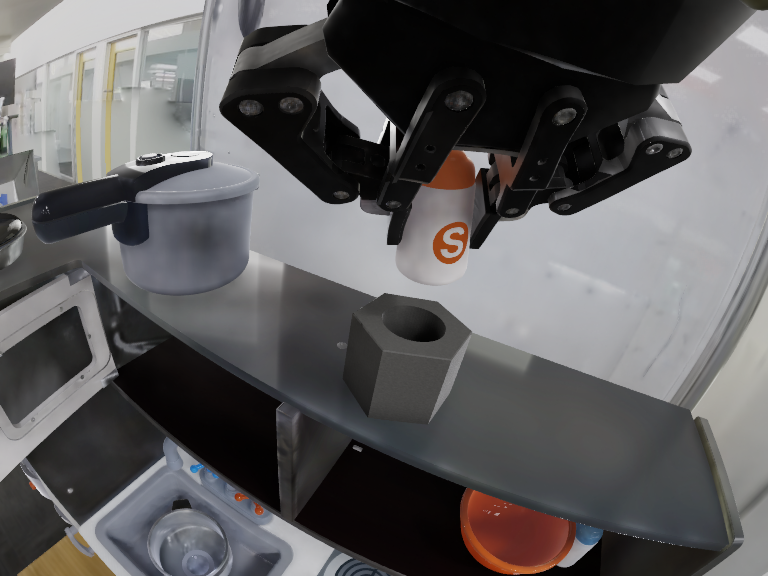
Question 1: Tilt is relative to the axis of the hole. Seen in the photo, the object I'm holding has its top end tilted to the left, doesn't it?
Yes
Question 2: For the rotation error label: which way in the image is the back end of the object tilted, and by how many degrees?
Left, 6°
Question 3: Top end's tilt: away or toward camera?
toward
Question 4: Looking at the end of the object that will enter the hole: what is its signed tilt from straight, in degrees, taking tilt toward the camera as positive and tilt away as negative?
-12°
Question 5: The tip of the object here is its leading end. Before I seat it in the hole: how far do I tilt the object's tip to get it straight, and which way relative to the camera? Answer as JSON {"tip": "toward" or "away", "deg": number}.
{"tip": "toward", "deg": 12}
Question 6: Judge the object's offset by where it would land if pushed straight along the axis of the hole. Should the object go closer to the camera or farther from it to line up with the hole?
Farther
